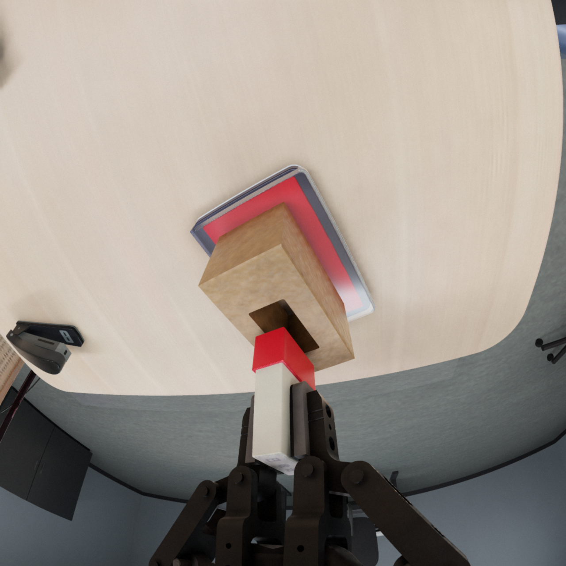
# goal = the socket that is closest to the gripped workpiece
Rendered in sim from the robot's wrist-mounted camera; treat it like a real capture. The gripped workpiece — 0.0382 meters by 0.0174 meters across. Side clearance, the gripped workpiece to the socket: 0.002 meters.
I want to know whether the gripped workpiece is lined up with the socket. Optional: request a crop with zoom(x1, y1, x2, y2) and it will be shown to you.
zoom(140, 260, 390, 510)
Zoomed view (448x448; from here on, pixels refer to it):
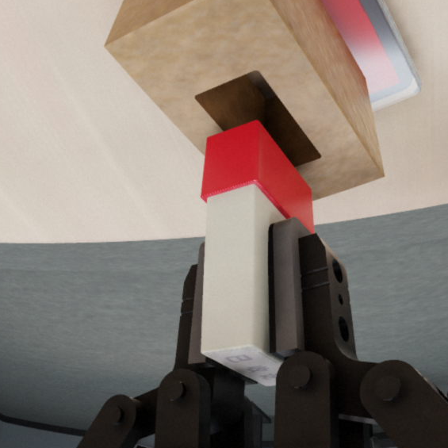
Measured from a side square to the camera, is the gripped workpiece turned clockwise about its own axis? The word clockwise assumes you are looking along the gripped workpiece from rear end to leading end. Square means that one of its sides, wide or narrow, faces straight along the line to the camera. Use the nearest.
no
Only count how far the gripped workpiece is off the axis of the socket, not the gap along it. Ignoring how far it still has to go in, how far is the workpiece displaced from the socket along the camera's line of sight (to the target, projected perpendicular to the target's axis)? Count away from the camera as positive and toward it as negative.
+10.4 mm
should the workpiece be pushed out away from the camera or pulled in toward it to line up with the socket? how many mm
pulled in toward the camera, 10.4 mm
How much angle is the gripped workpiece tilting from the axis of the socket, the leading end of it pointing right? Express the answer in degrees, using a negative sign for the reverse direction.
-1
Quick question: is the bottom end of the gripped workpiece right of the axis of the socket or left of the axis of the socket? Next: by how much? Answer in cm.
0.04 cm right
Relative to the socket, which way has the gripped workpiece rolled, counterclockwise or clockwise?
clockwise
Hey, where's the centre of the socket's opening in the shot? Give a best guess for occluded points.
(261, 129)
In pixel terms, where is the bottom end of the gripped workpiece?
(261, 165)
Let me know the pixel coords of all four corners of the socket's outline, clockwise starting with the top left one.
(193, 96), (257, 69), (322, 157), (264, 177)
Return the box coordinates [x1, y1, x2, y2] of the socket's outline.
[193, 69, 322, 177]
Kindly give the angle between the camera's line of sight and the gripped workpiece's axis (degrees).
51
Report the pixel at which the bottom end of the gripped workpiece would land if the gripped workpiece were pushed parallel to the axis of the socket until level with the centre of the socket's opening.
(262, 151)
